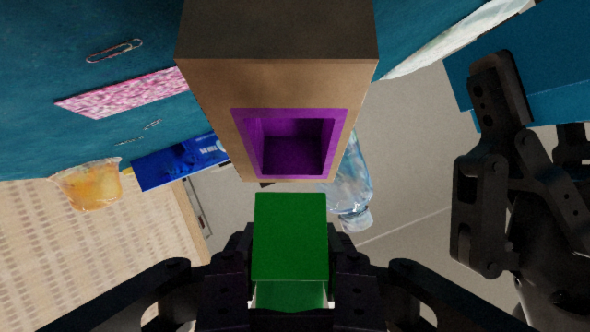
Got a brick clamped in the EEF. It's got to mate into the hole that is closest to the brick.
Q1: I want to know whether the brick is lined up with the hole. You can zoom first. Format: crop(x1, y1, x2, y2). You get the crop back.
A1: crop(120, 52, 400, 332)
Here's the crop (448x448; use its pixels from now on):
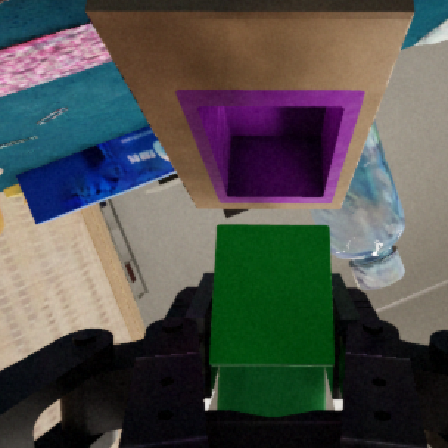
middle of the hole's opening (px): [273, 161]
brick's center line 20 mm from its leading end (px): [272, 312]
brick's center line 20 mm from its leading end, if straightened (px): [271, 312]
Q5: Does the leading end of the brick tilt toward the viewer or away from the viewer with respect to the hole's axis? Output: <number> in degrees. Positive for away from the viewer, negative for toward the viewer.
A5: +0.1
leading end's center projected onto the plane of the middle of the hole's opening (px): [273, 184]
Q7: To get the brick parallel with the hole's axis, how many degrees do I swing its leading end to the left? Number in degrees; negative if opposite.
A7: -0.3
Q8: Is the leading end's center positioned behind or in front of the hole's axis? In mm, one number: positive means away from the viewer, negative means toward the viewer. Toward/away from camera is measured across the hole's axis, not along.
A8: +20.5
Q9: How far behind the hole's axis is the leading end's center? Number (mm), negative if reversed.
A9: +20.5
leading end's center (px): [272, 250]
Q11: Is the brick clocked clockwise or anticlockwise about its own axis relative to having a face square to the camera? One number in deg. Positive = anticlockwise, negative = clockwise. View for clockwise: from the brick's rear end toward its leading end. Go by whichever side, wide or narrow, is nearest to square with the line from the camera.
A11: -0.2
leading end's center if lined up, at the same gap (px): [272, 234]
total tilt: 0.3°
